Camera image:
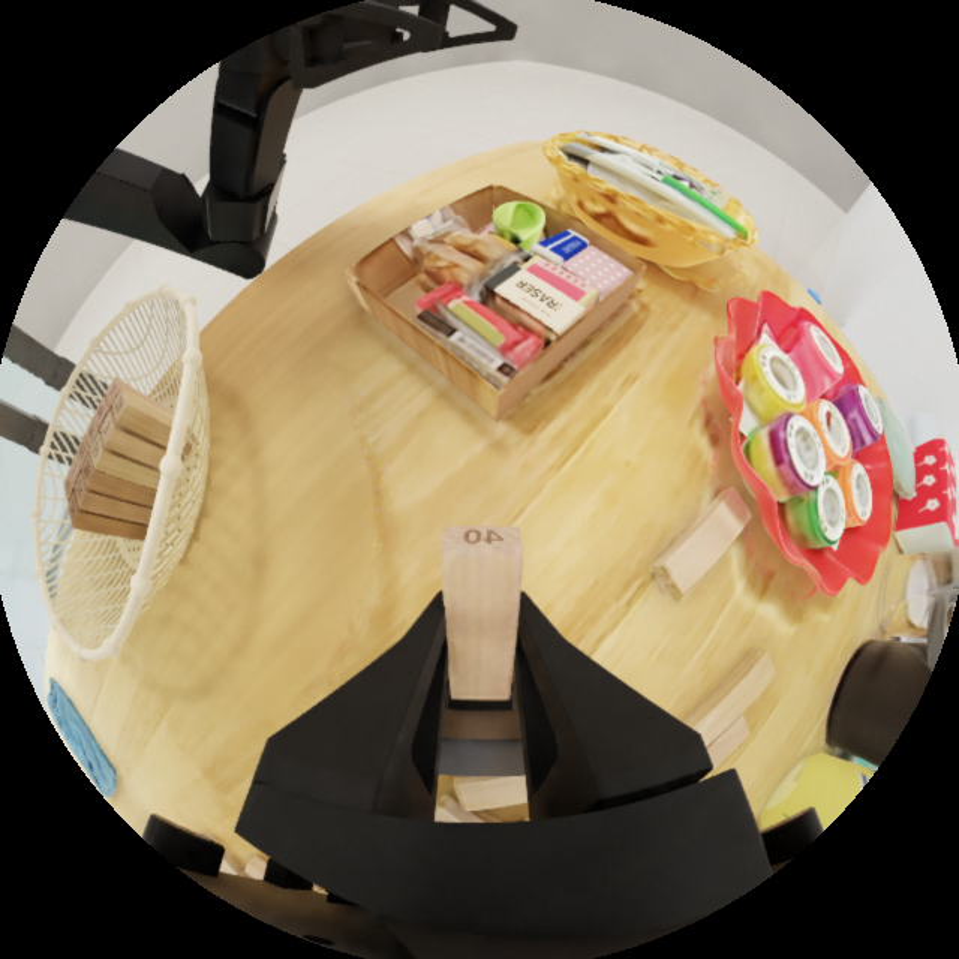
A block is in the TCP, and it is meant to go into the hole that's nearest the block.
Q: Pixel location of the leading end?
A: [480, 687]
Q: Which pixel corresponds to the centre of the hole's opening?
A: [480, 693]
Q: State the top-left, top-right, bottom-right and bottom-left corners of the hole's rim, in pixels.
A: [448, 677], [513, 678], [515, 710], [443, 709]
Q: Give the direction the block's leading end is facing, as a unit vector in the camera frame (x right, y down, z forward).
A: [-0.01, 0.95, 0.31]
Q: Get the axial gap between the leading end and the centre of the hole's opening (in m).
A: 0.0038
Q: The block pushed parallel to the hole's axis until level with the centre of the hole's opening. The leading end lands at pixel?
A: [480, 693]
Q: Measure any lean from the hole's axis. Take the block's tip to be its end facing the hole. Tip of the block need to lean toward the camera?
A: Yes
